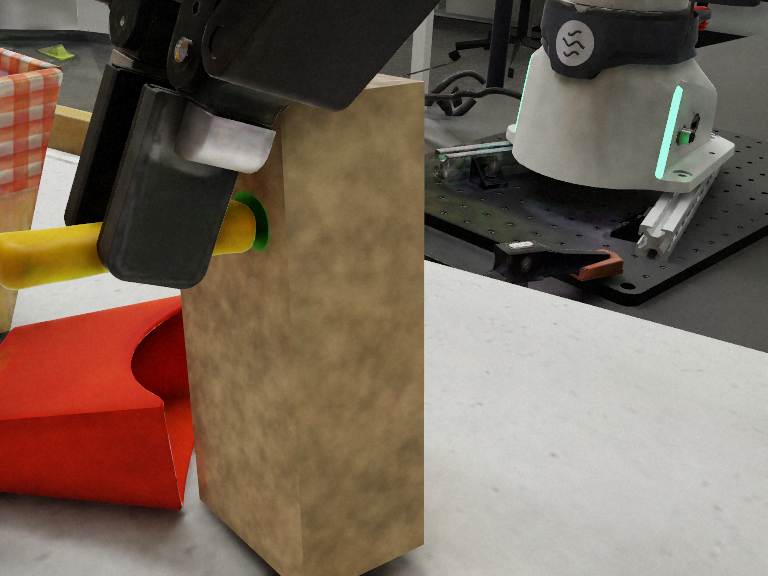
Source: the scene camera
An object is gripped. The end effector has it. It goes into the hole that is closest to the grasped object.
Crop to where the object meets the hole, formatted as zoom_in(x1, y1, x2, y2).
zoom_in(0, 0, 370, 370)
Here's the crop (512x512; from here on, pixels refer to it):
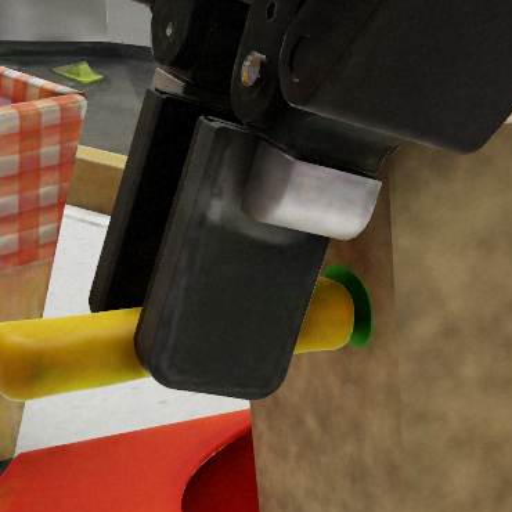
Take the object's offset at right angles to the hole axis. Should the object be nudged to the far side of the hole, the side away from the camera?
Yes
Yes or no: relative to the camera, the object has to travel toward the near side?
No
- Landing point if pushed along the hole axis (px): (353, 306)
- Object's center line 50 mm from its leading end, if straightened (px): (24, 375)
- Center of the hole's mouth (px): (346, 305)
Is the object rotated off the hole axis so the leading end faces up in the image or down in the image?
Down
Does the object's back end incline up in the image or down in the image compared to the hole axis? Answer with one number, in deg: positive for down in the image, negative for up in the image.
-2.8
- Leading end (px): (341, 309)
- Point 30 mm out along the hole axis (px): (170, 342)
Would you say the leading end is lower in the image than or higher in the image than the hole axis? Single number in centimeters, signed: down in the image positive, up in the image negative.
0.0
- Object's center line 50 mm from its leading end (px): (21, 357)
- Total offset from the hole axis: 0.2 cm
